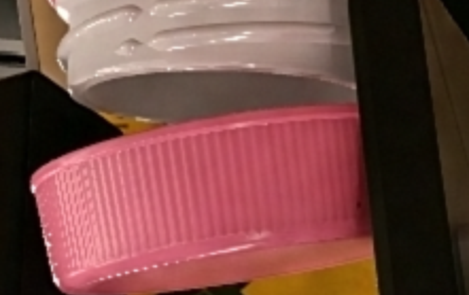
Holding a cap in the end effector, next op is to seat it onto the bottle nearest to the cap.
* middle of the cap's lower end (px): (226, 154)
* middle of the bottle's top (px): (225, 101)
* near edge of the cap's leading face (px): (227, 113)
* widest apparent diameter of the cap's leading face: 398 px
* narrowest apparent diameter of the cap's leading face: 70 px
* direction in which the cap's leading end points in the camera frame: [-0.14, -0.97, 0.22]
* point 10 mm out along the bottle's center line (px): (223, 193)
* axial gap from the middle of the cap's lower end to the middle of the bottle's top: 6.5 mm
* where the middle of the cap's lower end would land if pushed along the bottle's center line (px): (228, 93)
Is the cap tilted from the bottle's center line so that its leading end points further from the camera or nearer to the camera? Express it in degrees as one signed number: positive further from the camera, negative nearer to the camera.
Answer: 1
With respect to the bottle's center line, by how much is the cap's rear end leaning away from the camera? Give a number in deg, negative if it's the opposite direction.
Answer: -1
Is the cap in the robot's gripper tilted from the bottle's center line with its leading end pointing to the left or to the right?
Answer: left
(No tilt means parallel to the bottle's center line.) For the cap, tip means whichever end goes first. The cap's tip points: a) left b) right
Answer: a
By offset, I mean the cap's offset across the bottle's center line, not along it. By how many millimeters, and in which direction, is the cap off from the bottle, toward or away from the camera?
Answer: 4.7 mm toward the camera
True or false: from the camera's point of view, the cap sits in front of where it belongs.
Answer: True
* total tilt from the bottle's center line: 11°
